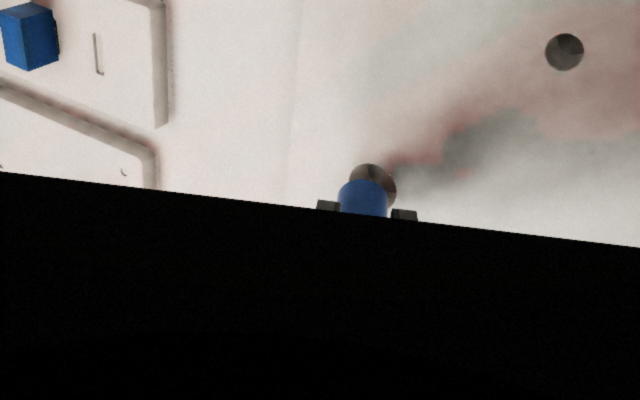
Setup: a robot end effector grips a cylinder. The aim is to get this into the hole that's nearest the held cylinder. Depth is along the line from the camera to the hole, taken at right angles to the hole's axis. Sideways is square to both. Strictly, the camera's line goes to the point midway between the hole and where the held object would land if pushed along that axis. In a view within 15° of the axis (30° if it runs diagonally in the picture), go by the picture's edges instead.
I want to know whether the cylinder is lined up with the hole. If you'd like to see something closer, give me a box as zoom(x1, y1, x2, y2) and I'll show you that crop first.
zoom(300, 130, 400, 230)
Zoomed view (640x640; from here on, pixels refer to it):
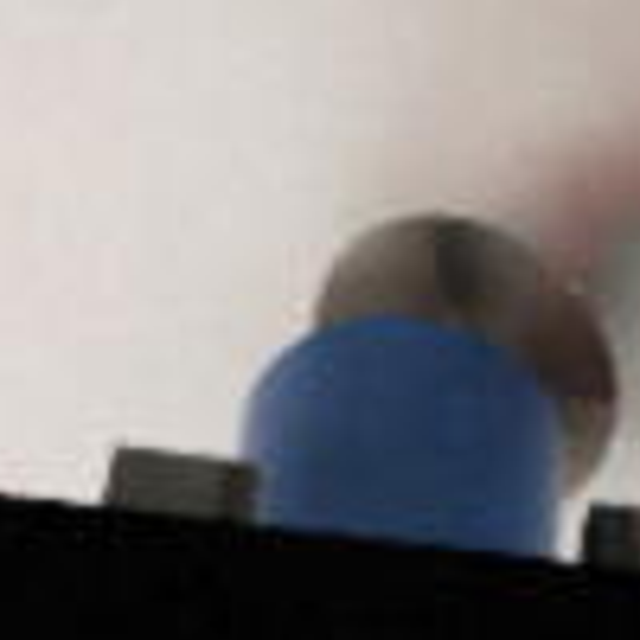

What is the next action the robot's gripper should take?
Tilt the cylinder's back end 24° up in the image and 6° away from the camera, pivoting on its leading end. Then slide it straight in.
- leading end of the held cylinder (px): [401, 437]
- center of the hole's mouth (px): [461, 369]
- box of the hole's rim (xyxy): [314, 215, 614, 516]
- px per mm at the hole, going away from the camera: 15.8
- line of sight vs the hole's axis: 38°
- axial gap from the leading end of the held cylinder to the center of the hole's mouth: 7.0 mm
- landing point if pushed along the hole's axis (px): [463, 376]
